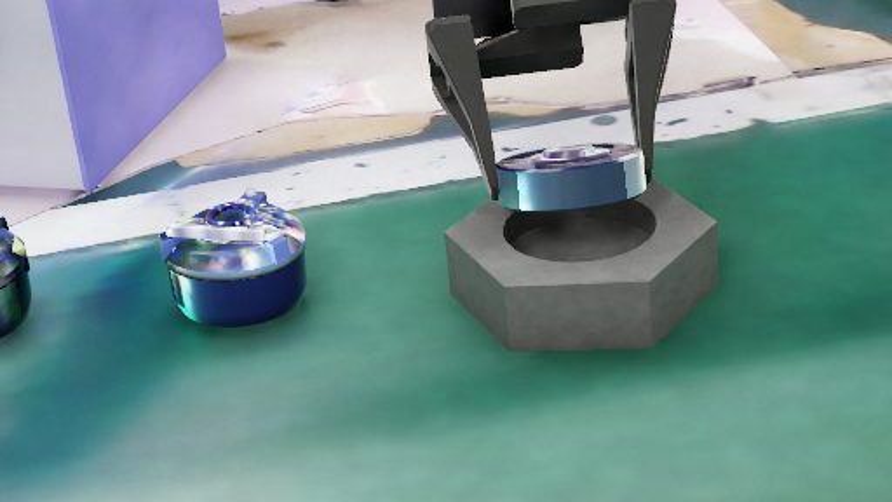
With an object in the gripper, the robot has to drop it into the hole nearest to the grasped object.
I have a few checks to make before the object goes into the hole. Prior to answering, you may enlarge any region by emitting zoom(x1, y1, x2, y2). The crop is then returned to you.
zoom(400, 40, 720, 360)
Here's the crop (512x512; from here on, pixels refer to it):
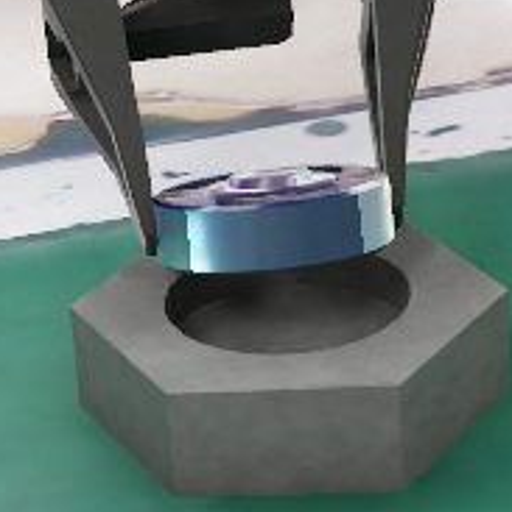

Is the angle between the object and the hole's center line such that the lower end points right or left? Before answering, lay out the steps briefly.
Lower end at [276, 252]
20 mm back along its center line: [269, 181]
If it were straight, that would be at [271, 187]
The difference has a component of 2.6 px left
At about 3.66 px/mm, that's 2.6 / 3.66 = 0.7 mm
Its tail end leans asin(0.7 / 20) = 2° that way, so its lower end points right
Answer: right

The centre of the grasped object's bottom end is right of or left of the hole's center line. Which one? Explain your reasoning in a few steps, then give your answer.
Lower end at [276, 252], hole at [286, 296]
Gap along the axis ≈ 10.3 mm
Pushed straight in, it lands at [278, 285]
Its miss has a component of 8.0 px left
Scale that way ≈ 3.63 px/mm
Offset = 8.0 / 3.63 = 2.2 mm
Answer: left

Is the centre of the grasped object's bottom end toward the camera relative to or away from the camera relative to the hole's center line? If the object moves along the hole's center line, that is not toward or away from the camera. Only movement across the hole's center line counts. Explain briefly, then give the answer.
Lower end at [276, 252], hole at [286, 296]
Gap along the axis ≈ 10.3 mm
Pushed straight in, it lands at [278, 285]
Its miss has a component of 11.2 px away from the camera
Scale that way ≈ 1.63 px/mm
Offset = 11.2 / 1.63 = 6.9 mm
Answer: away

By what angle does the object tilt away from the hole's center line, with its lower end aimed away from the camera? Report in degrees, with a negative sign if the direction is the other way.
-16

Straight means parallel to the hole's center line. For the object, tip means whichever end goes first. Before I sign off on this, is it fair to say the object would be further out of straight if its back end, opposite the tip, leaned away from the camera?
Yes
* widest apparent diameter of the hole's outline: 246 px
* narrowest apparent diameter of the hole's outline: 111 px
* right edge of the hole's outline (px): [411, 288]
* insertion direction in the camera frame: [0.09, 0.88, 0.46]
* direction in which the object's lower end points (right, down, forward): [0.11, 0.97, 0.20]
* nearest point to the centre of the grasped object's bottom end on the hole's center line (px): [284, 263]
